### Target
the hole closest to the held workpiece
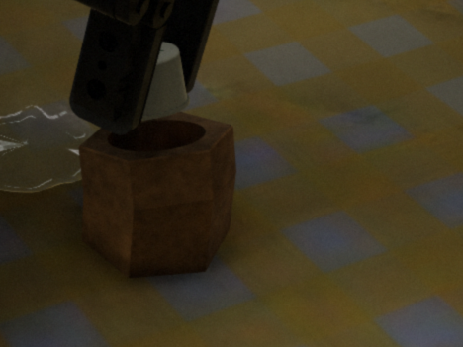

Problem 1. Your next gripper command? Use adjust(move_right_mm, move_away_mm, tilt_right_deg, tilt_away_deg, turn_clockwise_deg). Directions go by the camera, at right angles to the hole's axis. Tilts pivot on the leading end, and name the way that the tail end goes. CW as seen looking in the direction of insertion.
adjust(4.2, 16.7, 1, 0, 0)
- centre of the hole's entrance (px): [156, 135]
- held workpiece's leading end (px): [140, 106]
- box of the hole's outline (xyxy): [107, 120, 205, 151]
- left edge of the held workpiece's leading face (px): [90, 111]
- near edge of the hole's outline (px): [158, 150]
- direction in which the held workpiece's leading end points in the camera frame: [0.09, 0.94, 0.33]
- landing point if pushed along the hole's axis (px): [145, 152]
